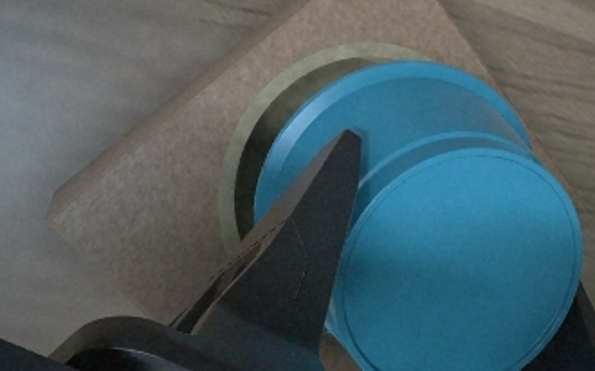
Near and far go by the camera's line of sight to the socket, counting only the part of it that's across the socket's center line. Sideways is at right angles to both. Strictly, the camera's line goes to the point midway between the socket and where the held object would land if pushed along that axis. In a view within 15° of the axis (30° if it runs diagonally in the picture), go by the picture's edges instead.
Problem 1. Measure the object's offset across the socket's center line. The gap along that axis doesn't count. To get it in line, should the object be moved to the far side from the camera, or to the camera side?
To the far side from the camera, 1 mm.
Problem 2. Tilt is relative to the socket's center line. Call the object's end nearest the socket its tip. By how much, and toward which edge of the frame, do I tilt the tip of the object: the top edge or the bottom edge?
11° toward the bottom edge
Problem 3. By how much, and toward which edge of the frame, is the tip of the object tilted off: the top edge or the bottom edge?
11° toward the top edge
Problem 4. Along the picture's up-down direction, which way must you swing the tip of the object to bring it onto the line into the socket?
Downward
